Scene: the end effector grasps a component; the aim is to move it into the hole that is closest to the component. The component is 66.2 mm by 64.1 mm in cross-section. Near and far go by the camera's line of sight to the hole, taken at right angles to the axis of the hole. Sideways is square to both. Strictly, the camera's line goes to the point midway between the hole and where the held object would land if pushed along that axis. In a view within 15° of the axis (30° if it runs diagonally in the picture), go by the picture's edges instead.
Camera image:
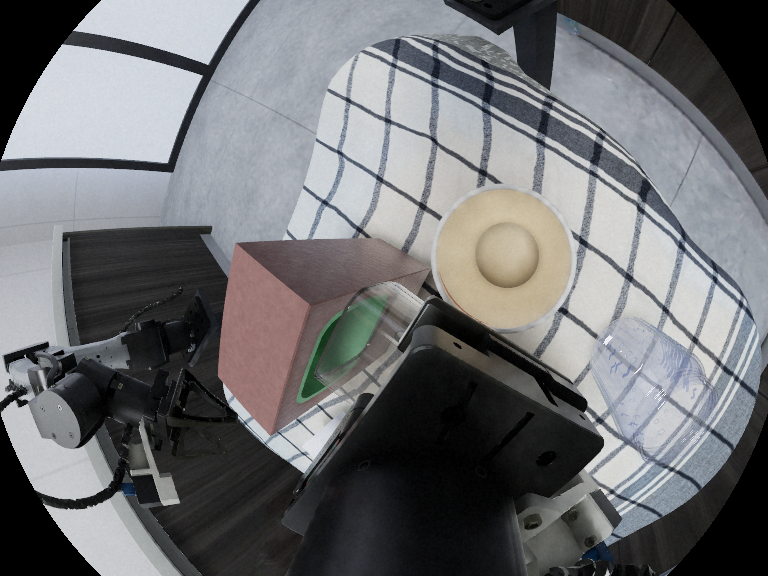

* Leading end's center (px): (359, 328)
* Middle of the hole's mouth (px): (344, 348)
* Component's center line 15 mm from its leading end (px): (378, 343)
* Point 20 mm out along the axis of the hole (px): (369, 367)
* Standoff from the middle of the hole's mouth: 3.2 mm
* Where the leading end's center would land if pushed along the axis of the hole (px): (355, 325)

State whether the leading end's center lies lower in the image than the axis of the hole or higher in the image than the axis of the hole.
Higher

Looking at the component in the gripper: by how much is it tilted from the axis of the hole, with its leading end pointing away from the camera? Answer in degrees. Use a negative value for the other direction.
0

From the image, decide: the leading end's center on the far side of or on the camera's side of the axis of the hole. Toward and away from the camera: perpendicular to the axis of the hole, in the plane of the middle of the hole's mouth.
Camera's side

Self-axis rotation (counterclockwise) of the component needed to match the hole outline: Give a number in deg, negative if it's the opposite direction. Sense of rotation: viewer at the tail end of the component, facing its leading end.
7
